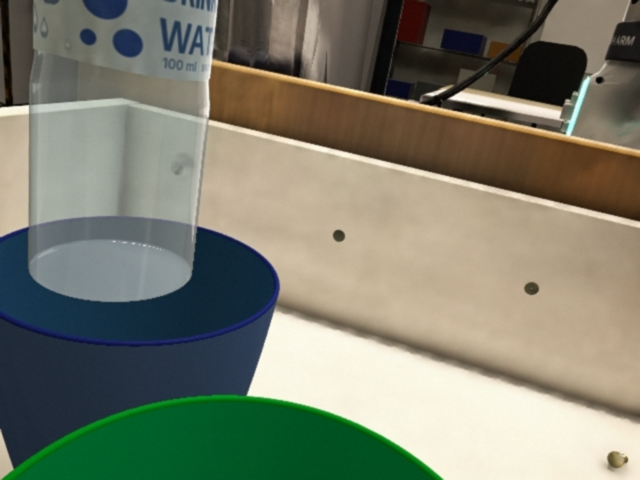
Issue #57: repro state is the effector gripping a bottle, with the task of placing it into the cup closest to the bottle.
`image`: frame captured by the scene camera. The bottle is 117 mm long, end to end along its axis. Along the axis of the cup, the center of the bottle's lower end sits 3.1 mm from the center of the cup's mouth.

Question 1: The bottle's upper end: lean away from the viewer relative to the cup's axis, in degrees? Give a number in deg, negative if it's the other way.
1
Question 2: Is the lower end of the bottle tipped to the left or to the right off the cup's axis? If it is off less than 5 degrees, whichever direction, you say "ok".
ok
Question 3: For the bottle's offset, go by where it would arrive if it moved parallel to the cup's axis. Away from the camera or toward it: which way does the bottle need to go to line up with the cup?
away
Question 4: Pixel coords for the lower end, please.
[114, 270]
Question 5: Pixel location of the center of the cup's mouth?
[137, 265]
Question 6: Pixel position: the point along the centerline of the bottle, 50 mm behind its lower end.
[125, 62]
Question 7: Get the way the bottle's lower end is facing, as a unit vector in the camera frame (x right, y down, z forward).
[-0.17, 0.93, 0.32]
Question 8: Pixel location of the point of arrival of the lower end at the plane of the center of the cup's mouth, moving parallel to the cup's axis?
[113, 282]
